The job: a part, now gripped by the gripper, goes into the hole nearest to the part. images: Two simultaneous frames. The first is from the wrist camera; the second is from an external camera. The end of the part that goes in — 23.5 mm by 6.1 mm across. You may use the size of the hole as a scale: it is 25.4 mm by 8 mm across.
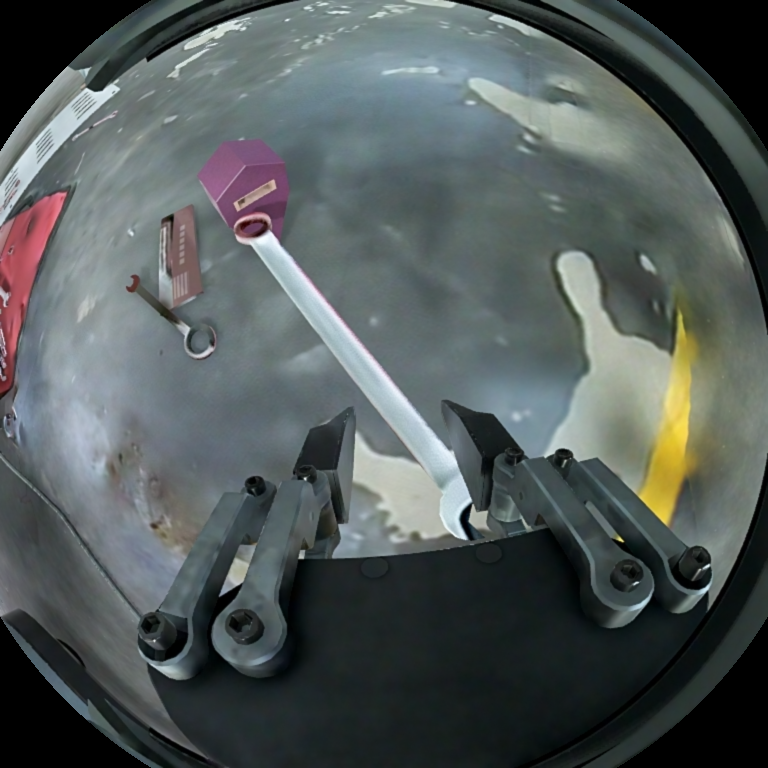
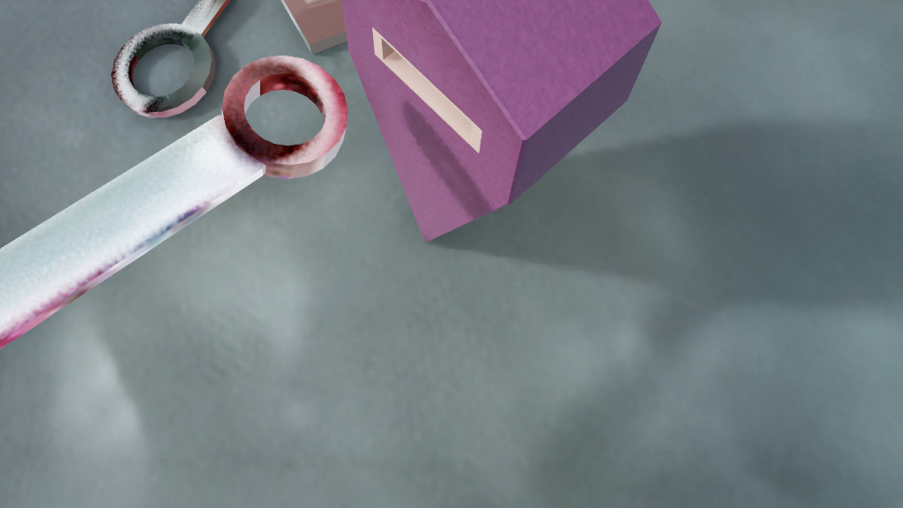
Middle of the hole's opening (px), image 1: [255, 195]
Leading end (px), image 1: [245, 218]
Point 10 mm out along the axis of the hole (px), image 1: [262, 203]
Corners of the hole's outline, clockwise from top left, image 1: [237, 201], [270, 181], [272, 189], [240, 208]
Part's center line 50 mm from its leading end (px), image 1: [281, 263]
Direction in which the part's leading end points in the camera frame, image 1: [-0.62, -0.77, 0.17]
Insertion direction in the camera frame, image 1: [-0.62, -0.79, 0.01]
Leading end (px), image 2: [332, 86]
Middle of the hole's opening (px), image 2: [425, 90]
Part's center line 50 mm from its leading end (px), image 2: [111, 229]
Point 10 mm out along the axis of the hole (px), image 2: [387, 121]
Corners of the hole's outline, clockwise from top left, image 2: [381, 37], [472, 123], [470, 143], [383, 60]
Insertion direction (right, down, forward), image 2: [0.72, -0.64, 0.25]
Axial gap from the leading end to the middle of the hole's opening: 0.0120 m
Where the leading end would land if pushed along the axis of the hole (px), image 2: [378, 50]
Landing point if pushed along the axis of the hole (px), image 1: [237, 208]

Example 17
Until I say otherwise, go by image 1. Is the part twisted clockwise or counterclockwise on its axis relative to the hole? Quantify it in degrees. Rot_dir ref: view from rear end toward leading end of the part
Clockwise, 7°

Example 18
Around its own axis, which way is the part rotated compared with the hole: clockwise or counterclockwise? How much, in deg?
Clockwise, 7°

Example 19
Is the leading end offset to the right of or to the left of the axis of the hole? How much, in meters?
Left, 0.0142 m

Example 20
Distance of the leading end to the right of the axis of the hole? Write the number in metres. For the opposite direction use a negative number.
-0.0142

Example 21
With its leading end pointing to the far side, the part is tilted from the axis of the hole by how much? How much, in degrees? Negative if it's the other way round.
9

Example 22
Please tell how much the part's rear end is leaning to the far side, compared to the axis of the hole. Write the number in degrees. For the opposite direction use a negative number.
-9

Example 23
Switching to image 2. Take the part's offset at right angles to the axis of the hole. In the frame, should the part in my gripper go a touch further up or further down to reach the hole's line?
down
